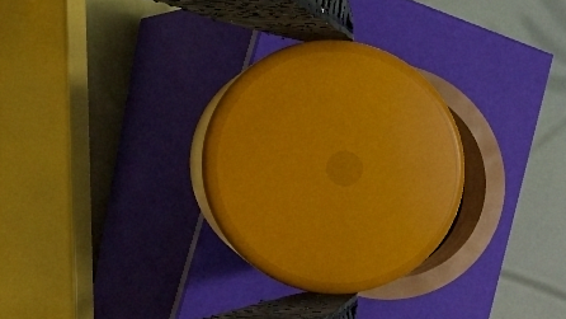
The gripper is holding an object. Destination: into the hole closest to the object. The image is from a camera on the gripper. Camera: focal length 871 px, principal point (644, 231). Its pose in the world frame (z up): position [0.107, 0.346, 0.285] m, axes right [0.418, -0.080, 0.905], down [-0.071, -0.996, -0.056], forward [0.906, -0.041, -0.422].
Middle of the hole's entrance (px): (392, 181)
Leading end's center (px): (311, 166)
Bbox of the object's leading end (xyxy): [190, 57, 417, 274]
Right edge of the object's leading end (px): (418, 170)
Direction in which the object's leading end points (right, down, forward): [-0.52, -0.07, 0.85]
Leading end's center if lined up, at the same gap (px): (416, 175)
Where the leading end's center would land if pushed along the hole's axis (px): (296, 173)
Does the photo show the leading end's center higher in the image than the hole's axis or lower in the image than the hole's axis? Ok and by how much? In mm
Higher, 1 mm
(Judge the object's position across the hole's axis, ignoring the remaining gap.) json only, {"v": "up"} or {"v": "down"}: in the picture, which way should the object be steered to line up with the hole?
{"v": "down"}
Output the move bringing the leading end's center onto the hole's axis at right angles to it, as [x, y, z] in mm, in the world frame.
[20.9, -3.7, 15.2]
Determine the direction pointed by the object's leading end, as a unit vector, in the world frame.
[0.56, 0.08, -0.82]
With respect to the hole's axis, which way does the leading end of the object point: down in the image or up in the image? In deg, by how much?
Up, 4°
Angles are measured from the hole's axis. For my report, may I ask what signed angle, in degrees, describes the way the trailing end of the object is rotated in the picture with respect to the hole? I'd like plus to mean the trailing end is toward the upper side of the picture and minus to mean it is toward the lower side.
-4°
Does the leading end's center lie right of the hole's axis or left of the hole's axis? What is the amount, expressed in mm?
Left, 26 mm
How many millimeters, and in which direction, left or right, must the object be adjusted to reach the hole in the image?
26 mm, right
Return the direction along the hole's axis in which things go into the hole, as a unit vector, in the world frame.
[0.59, 0.00, -0.81]
